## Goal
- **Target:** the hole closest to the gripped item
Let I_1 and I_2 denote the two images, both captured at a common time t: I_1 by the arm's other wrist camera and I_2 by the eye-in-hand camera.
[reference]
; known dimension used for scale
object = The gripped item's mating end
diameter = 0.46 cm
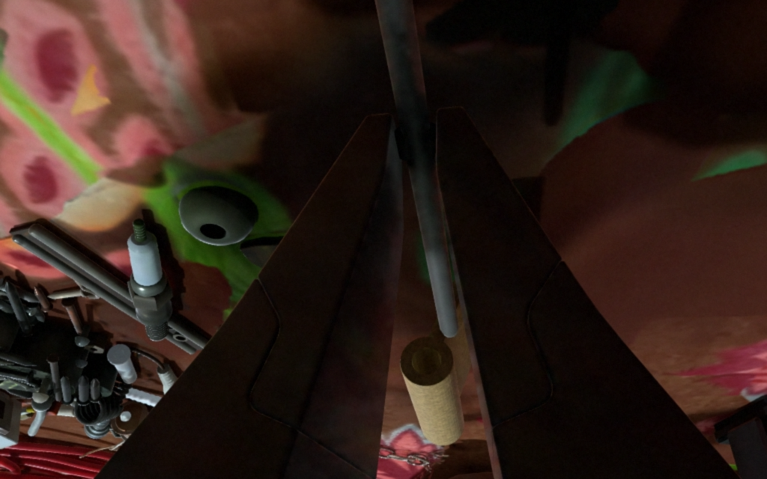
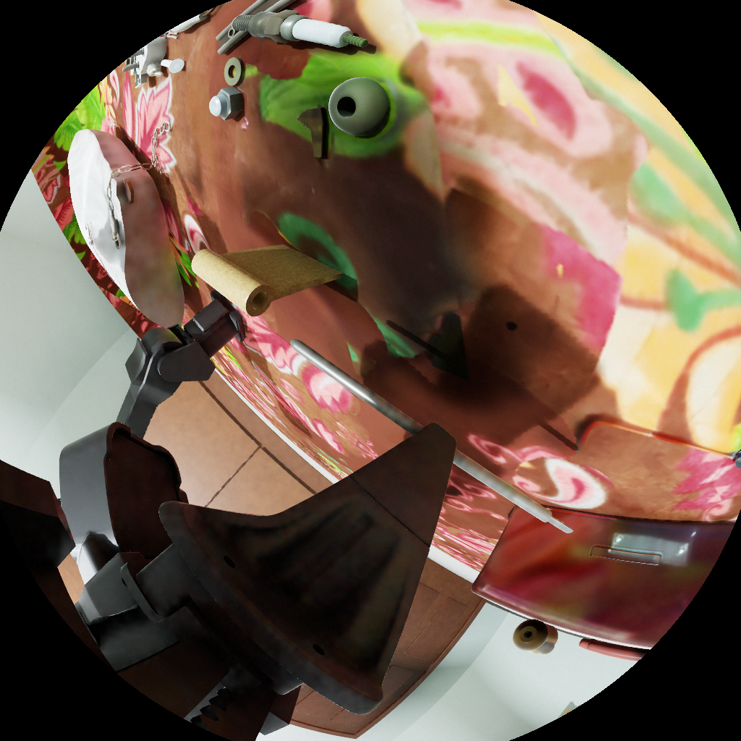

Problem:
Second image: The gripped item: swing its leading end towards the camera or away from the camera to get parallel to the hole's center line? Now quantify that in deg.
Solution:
0 degrees
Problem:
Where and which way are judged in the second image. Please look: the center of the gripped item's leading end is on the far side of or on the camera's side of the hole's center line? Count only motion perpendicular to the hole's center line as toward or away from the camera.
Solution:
Far side
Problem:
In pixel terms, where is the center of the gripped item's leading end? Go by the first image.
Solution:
[450, 333]
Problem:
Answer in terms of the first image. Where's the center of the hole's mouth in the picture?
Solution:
[426, 360]
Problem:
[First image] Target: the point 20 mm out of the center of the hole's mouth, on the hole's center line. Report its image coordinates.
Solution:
[418, 327]
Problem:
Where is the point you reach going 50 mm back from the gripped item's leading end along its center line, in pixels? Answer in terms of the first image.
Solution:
[429, 209]
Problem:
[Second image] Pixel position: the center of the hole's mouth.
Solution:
[259, 300]
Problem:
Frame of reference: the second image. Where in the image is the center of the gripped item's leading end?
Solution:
[291, 340]
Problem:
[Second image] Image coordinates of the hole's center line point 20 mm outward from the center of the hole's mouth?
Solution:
[291, 322]
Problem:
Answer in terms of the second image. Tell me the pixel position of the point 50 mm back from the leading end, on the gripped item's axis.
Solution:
[394, 414]
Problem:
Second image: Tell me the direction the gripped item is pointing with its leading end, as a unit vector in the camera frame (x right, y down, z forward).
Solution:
[-0.80, -0.54, 0.26]
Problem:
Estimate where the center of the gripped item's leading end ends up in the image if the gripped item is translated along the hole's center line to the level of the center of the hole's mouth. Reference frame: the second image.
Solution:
[259, 317]
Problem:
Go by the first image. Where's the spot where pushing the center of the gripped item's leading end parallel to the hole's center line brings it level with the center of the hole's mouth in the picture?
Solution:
[456, 368]
